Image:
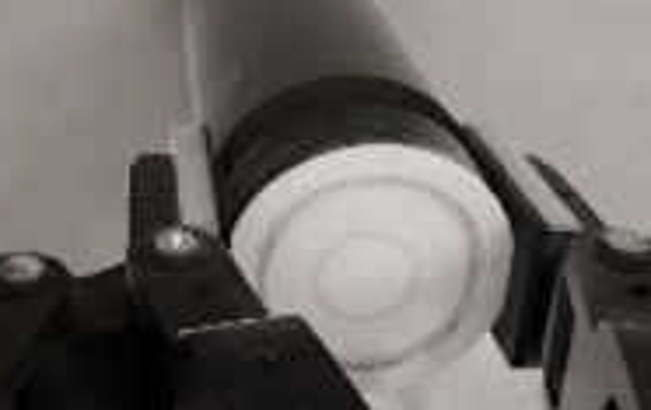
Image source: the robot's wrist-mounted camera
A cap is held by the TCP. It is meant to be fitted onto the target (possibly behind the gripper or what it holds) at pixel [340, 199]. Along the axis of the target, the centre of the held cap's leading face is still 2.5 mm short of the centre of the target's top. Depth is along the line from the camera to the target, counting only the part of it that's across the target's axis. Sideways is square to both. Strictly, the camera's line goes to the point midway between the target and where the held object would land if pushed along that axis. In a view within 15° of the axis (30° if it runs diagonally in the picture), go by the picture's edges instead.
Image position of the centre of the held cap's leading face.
(347, 228)
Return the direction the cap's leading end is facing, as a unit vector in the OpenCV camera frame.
[0.00, -0.43, 0.91]
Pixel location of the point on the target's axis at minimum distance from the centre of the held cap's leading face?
(343, 207)
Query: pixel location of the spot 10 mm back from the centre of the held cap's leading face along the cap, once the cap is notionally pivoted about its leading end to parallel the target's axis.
(360, 266)
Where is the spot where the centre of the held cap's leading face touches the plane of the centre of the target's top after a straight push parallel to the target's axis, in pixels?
(344, 219)
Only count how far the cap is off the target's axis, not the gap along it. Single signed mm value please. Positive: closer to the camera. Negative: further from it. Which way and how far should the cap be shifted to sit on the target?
3.6
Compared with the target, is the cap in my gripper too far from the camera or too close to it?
It's too far from the camera.
